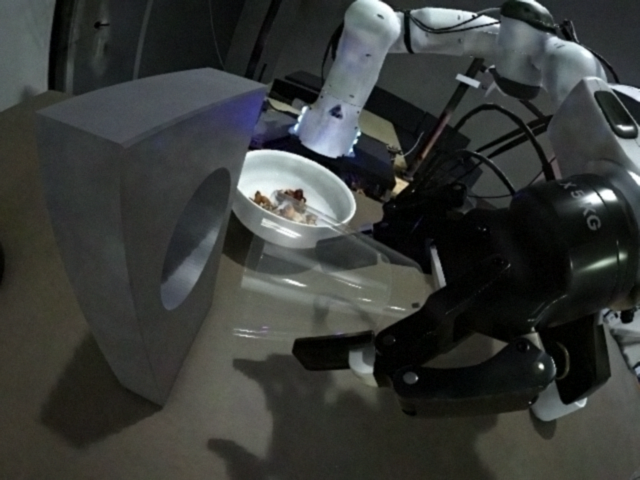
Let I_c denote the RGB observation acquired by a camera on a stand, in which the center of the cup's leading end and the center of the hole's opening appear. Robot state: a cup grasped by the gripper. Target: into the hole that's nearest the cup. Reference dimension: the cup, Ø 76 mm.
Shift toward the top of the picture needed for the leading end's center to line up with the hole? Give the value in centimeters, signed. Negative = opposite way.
-0.05
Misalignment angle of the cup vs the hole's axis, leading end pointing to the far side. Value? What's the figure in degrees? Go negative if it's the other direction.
+1
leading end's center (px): [253, 261]
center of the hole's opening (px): [198, 239]
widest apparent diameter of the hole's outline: 153 px
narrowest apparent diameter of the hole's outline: 42 px
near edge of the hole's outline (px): [174, 229]
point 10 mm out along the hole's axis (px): [216, 247]
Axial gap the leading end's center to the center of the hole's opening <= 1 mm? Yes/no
no
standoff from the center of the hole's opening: 3.09 cm
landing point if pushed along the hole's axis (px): [199, 238]
